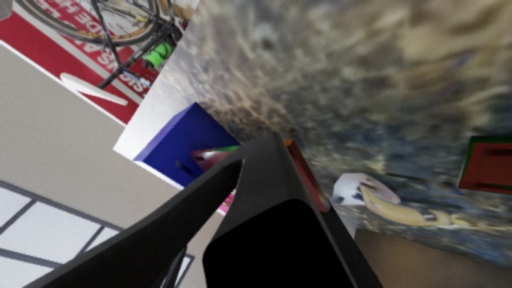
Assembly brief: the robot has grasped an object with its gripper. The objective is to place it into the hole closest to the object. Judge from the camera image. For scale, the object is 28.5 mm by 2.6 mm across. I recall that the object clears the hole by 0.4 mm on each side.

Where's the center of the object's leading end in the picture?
(204, 168)
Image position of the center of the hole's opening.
(195, 175)
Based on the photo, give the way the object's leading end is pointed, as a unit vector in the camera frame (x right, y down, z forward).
[-0.63, 0.07, 0.77]
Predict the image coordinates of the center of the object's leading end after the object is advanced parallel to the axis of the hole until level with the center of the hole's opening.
(203, 168)
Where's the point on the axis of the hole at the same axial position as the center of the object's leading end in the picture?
(195, 175)
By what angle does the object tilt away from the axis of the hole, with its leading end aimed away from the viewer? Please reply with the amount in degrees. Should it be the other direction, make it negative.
1
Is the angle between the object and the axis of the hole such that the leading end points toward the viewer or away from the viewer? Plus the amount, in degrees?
Away, 1°
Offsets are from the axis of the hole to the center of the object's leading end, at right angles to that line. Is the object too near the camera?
No
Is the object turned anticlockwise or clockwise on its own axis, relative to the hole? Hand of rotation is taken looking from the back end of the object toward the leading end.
Clockwise
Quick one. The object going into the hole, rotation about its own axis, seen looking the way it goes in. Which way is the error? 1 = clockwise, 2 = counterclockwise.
1
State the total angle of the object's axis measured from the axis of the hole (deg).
1°
